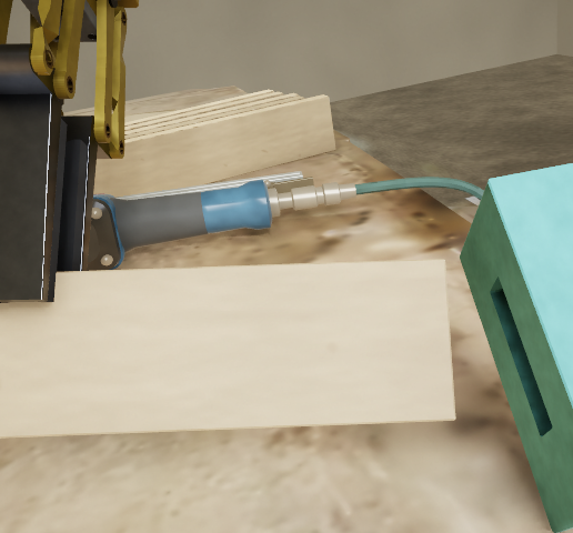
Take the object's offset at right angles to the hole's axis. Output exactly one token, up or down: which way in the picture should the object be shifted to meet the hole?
down
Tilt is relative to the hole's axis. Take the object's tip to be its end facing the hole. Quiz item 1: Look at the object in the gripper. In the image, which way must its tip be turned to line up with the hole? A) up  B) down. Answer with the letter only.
A
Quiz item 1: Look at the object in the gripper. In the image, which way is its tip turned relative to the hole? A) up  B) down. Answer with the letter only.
B
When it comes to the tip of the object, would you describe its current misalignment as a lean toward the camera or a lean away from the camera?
Toward
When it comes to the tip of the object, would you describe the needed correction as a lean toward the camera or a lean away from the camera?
Away
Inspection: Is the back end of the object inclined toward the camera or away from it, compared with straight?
The back end is inclined 5° away from the camera.
